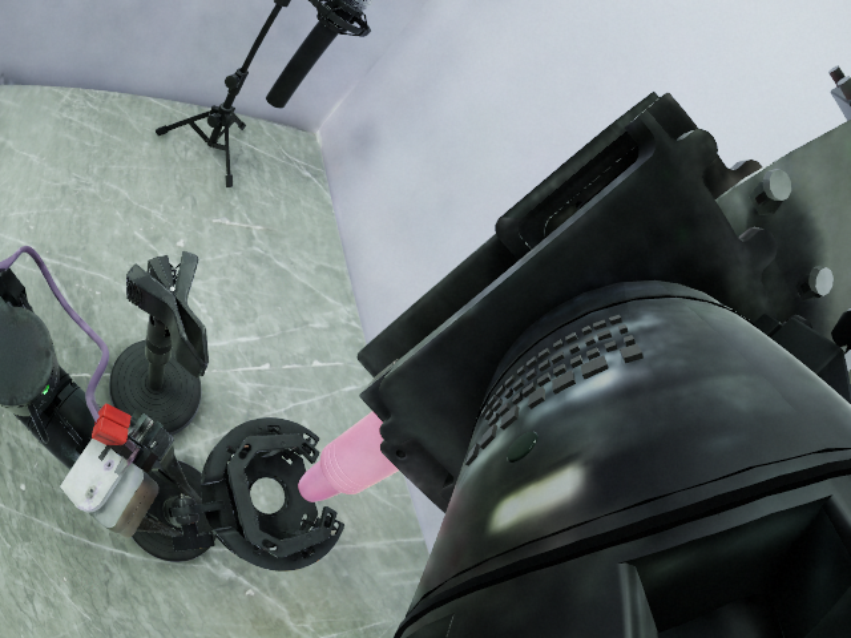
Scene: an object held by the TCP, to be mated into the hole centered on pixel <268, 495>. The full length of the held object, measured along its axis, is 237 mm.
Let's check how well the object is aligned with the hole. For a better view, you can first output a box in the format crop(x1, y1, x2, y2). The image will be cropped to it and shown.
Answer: crop(220, 400, 390, 570)
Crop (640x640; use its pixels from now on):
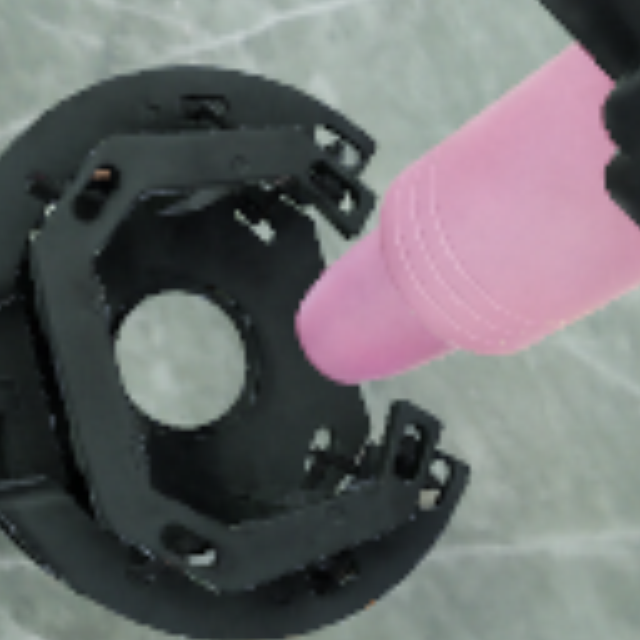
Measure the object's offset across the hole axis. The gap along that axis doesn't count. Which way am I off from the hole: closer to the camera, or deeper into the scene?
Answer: Deeper into the scene.
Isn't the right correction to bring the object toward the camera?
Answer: Yes
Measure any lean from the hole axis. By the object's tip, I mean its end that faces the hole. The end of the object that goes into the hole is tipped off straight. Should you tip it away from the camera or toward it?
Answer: away
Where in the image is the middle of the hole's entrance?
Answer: (185, 358)
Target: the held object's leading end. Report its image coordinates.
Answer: (335, 338)
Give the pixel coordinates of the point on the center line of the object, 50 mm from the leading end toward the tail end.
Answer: (525, 220)
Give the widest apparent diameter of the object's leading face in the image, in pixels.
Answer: 103 px
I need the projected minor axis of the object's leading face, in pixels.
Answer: 74 px
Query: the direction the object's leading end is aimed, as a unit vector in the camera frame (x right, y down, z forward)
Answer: [-0.72, 0.60, 0.35]
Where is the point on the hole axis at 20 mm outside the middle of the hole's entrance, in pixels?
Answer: (216, 354)
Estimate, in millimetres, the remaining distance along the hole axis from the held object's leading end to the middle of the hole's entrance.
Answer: Hard to tell at this size: roughly 31 to 61 mm. A closer look would settle it.
